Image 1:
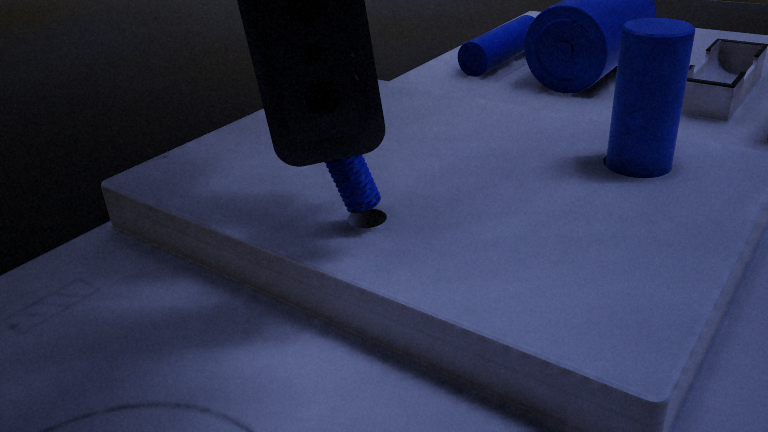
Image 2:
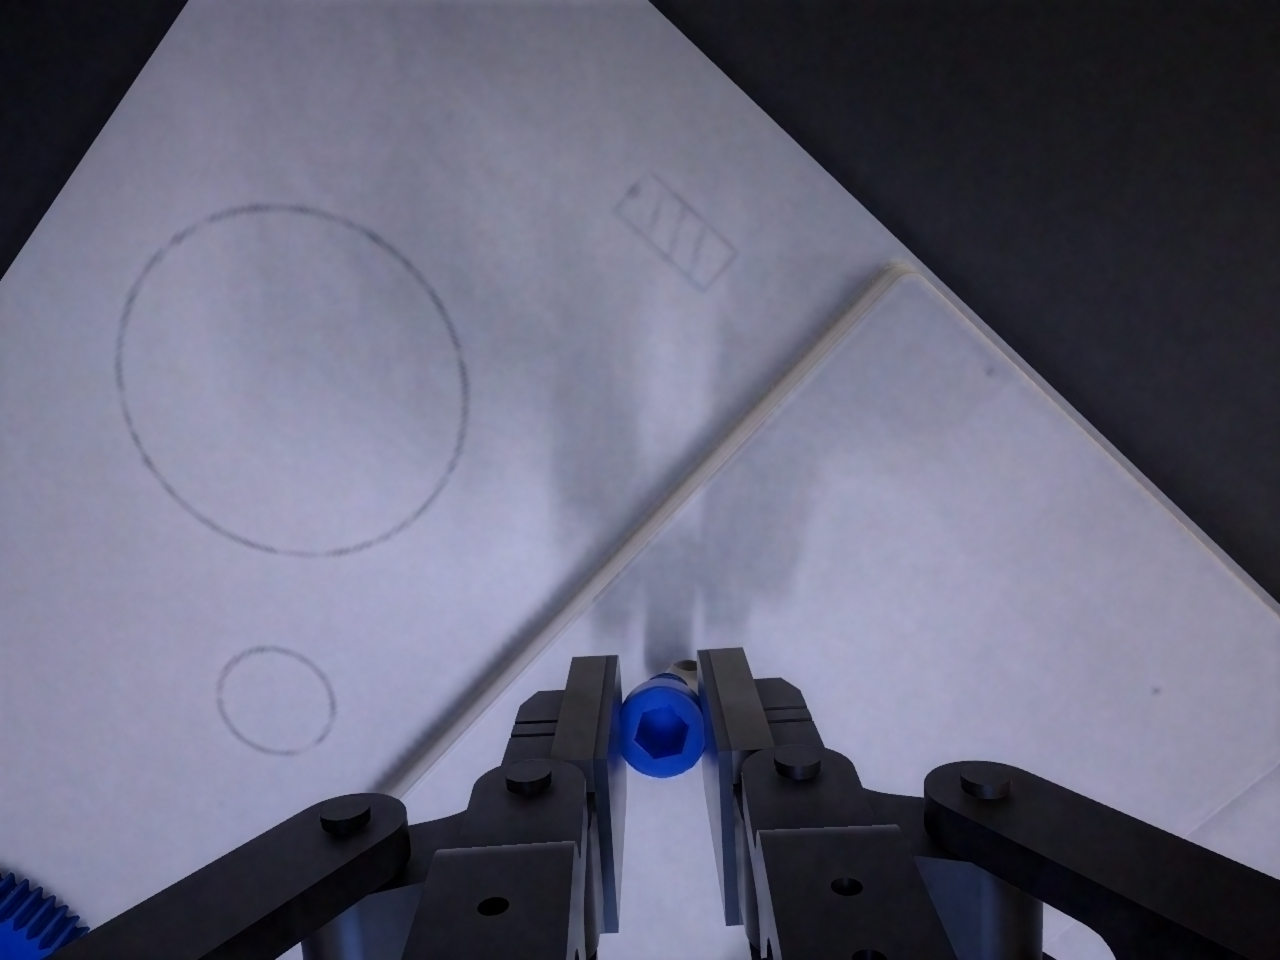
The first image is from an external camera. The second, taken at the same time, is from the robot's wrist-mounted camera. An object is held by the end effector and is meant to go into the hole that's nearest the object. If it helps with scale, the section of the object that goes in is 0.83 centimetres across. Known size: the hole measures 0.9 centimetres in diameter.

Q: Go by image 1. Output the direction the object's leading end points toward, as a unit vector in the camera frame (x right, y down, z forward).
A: [0.36, 0.80, 0.48]

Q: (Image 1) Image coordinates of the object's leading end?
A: (364, 204)

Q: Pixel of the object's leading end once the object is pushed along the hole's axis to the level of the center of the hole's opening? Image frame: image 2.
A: (667, 681)

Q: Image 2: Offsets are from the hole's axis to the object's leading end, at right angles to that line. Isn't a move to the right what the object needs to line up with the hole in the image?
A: Yes

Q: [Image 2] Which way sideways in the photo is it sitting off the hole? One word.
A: left

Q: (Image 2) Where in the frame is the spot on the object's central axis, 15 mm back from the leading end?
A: (663, 715)

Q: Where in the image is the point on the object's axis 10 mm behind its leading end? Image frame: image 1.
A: (347, 167)

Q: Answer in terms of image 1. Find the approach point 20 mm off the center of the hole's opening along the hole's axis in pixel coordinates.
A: (361, 138)

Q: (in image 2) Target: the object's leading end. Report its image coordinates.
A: (666, 697)

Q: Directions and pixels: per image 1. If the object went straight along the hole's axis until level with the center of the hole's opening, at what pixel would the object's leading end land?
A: (366, 225)

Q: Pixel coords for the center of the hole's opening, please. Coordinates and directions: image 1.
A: (367, 217)

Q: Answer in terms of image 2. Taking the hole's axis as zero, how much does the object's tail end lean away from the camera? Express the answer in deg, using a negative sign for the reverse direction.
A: -18.1

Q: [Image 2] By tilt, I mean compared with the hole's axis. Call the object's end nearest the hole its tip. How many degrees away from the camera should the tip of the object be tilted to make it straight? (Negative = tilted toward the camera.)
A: -18.1°

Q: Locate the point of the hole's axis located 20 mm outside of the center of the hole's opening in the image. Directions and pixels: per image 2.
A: (686, 745)

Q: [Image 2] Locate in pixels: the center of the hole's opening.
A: (688, 684)
